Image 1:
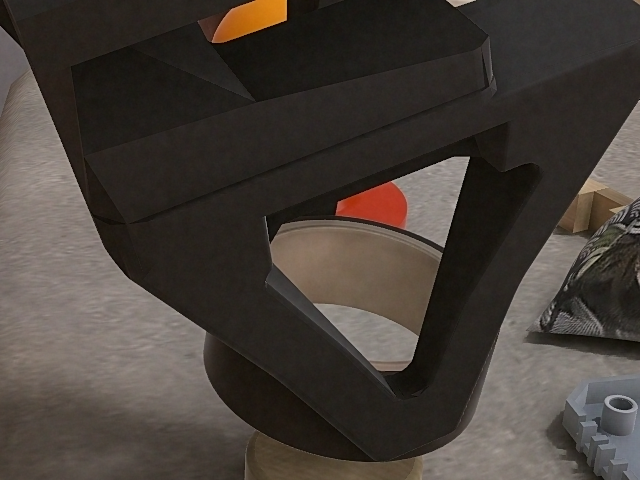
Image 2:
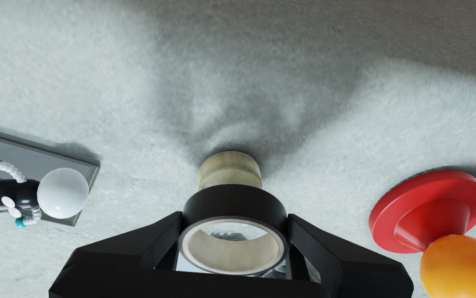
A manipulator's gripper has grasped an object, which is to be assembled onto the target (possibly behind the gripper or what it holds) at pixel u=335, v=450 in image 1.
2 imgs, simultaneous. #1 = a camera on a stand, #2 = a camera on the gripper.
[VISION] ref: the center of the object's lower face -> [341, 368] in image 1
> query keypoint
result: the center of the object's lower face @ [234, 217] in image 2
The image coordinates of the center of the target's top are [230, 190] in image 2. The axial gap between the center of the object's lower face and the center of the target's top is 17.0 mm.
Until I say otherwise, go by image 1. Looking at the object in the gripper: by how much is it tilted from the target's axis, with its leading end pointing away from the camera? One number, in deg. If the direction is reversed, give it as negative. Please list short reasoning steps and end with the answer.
Leading end at [341, 368]
10 mm back along its center line: [351, 322]
If it were straight, that would be at [344, 318]
The difference has a component of 2.8 px toward the camera
At about 2.79 px/mm, that's 2.8 / 2.79 = 1.0 mm
Its rear end leans asin(1.0 / 10) = 6° that way, so its leading end points away from the camera
Answer: 6

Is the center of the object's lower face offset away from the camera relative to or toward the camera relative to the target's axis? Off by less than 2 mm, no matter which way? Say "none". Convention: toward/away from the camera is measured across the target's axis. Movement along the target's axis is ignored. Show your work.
Image 1: leading end at [341, 368], target at [335, 450]
Image 2: leading end at [234, 217], target at [230, 190]
Let g be the gap along the axis, d the offset away from image 1's camera, and s the offset to the right in image 1
s ≈ 0.1 mm
In image 1 it looks 14.2 mm out along the axis: 0.82 g + 0.57 d = 14.2
In image 2 it looks 0.2 mm across the axis (right is positive): 0.83 d - 0.56 s = 0.2
Solving: g = 17.1 mm, d = 0.3 mm
Answer: none

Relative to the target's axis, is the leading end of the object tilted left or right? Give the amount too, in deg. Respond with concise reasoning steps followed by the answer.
Leading end at [341, 368]
10 mm back along its center line: [351, 322]
If it were straight, that would be at [344, 318]
The difference has a component of 7.1 px right
At about 5.83 px/mm, that's 7.1 / 5.83 = 1.2 mm
Its rear end leans asin(1.2 / 10) = 7° that way, so its leading end points left
Answer: 7 degrees left
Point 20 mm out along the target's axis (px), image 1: [341, 354]
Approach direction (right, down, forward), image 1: [-0.05, 0.91, 0.42]
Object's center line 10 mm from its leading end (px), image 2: [233, 235]
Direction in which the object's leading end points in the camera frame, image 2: [0.04, -0.70, 0.72]
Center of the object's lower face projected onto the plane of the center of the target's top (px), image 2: [231, 190]
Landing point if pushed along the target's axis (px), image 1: [335, 449]
